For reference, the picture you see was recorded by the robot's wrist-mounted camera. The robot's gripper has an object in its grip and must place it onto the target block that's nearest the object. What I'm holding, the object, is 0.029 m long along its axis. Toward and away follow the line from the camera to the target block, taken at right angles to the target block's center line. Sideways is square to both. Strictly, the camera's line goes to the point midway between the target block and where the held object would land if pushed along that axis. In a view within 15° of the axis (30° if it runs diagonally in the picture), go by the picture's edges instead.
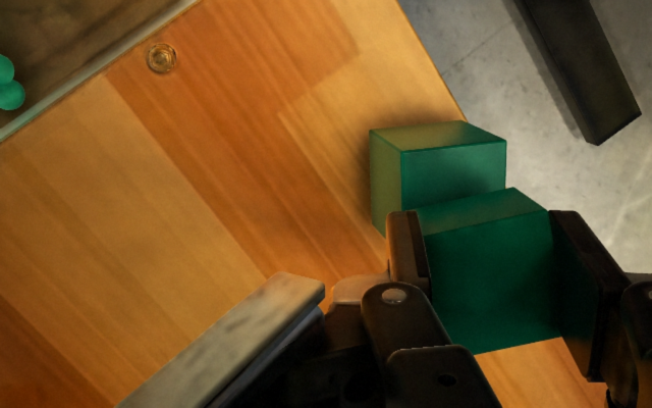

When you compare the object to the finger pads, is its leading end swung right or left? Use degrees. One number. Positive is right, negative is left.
-1

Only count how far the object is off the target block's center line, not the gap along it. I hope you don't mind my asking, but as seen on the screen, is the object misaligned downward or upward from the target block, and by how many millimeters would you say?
Downward, 8 mm

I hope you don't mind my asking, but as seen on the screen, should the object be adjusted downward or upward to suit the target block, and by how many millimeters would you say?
Upward, 8 mm

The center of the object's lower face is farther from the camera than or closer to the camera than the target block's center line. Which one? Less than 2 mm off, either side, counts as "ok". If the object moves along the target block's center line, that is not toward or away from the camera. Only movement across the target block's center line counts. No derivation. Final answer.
farther

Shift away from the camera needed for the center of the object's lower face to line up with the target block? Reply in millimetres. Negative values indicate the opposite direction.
-8

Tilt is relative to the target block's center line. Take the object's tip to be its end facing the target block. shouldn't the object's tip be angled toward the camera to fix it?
yes

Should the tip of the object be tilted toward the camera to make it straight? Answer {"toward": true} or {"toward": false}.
{"toward": true}

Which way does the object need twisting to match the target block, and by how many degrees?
Clockwise, 9°

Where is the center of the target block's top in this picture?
(455, 200)

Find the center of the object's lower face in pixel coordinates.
(468, 252)

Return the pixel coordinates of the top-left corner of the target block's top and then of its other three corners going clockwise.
(400, 151), (508, 139), (505, 246), (402, 261)

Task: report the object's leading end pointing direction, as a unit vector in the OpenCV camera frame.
[0.02, -0.19, 0.98]

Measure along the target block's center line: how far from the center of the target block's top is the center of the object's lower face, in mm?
8 mm

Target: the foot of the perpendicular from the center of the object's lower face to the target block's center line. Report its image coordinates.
(467, 209)

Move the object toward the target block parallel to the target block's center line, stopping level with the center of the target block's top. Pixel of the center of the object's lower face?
(456, 242)
